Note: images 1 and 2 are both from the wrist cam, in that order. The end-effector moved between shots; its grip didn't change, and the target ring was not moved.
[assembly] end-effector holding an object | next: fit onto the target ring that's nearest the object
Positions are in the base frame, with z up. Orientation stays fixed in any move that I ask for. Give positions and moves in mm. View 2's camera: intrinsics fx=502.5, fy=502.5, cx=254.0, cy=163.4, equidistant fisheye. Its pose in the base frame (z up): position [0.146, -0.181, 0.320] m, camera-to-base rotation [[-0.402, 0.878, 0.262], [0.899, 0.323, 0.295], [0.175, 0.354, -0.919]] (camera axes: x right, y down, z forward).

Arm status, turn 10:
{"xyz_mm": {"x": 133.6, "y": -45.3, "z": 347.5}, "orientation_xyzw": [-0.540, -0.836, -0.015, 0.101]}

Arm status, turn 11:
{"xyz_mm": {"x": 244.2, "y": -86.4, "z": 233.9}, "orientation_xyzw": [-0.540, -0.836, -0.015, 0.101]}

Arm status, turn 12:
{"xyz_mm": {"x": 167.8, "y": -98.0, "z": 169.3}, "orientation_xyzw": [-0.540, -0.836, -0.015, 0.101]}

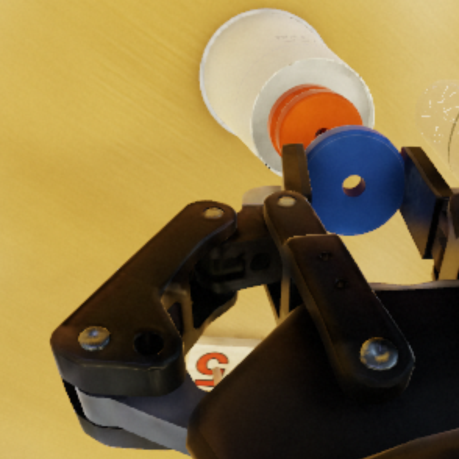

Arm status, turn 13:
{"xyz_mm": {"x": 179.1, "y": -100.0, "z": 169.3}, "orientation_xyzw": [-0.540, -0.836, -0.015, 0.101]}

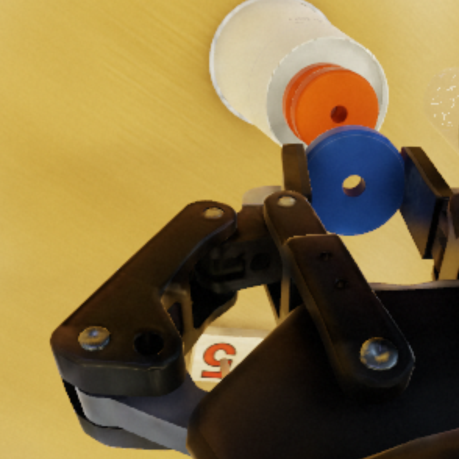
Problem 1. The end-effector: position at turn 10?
{"x": 133.6, "y": -45.3, "z": 347.5}
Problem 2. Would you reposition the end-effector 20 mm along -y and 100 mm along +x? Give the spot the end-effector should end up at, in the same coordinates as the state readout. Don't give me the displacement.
{"x": 279.1, "y": -120.0, "z": 169.3}
